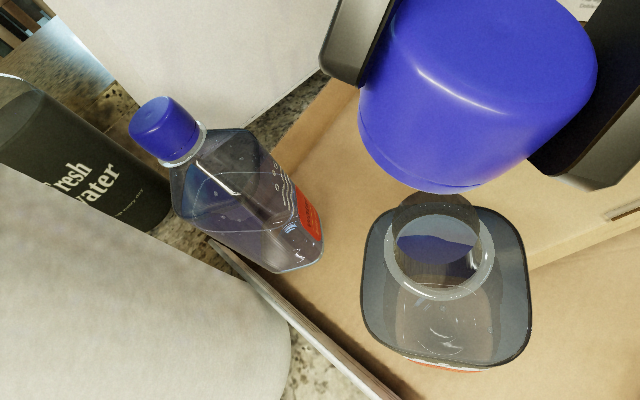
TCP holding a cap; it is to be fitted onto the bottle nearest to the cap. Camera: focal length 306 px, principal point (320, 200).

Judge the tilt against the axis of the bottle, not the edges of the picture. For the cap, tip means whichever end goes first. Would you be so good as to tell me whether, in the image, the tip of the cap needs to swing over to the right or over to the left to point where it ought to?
It needs to swing 26° over to the right.
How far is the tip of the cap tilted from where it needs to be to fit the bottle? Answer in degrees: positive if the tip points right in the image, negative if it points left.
-26°
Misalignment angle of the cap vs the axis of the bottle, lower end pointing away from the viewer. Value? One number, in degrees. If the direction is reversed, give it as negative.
4
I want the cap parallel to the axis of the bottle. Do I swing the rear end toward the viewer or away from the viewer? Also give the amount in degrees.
away, 4°
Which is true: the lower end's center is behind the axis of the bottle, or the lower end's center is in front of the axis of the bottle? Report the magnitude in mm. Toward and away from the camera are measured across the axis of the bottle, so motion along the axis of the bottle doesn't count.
behind, 5.9 mm
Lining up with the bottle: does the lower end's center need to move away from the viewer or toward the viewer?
toward
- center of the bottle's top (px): (433, 223)
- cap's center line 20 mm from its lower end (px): (492, 39)
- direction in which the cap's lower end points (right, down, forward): [-0.11, 0.40, 0.91]
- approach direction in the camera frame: [0.34, 0.48, 0.81]
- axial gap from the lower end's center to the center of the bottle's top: 32.0 mm
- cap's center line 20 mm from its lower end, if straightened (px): (422, 36)
